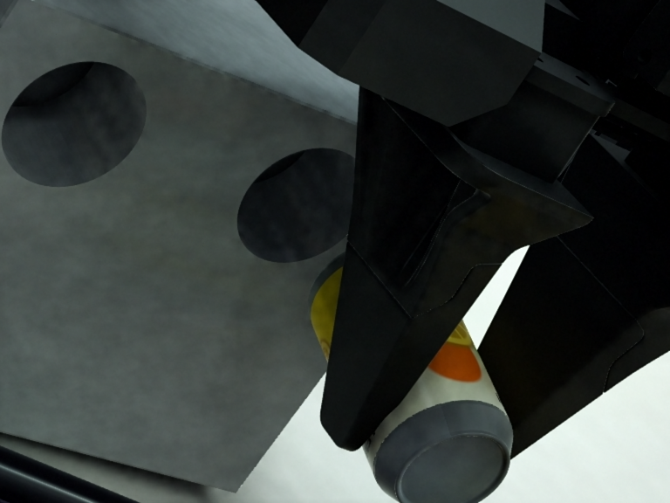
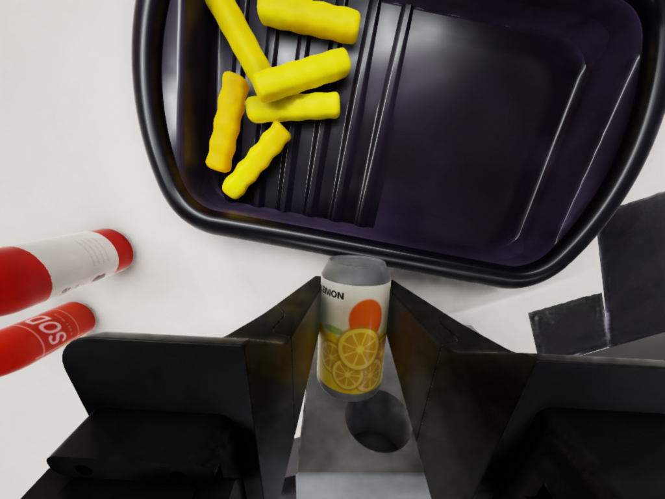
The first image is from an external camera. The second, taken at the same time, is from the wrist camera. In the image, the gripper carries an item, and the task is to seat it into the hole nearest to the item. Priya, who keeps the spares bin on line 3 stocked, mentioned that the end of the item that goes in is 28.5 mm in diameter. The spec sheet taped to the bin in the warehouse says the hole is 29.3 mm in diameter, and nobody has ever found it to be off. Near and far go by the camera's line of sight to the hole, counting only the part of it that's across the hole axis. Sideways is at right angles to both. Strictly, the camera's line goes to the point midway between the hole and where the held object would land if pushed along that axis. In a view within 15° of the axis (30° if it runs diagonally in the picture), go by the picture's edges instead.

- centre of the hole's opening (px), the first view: (303, 206)

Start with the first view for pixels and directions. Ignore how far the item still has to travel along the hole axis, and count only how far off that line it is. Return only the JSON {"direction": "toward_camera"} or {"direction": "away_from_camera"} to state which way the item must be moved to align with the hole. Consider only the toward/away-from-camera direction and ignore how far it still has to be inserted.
{"direction": "toward_camera"}

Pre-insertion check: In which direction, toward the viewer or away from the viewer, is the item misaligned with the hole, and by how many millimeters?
Away from the viewer, 13.3 mm
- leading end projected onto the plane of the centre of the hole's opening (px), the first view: (340, 237)
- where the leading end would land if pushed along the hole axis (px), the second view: (347, 408)

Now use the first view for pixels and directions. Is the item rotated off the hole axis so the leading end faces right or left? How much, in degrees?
6° right
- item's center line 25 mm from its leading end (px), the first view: (408, 373)

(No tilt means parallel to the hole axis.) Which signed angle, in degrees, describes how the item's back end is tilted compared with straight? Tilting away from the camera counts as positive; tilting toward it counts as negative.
+2°

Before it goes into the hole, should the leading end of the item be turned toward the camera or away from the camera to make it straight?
away
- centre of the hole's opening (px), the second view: (377, 416)
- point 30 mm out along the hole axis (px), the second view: (382, 359)
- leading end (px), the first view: (371, 287)
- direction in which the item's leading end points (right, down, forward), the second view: [-0.05, 0.99, 0.15]
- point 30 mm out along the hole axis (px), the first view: (358, 296)
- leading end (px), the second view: (348, 377)
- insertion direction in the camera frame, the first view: [-0.37, -0.60, 0.71]
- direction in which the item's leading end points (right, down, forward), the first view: [-0.28, -0.68, 0.68]
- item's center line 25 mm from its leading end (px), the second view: (352, 324)

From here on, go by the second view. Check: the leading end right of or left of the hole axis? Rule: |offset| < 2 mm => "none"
left

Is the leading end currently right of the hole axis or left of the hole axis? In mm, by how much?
13.6 mm left
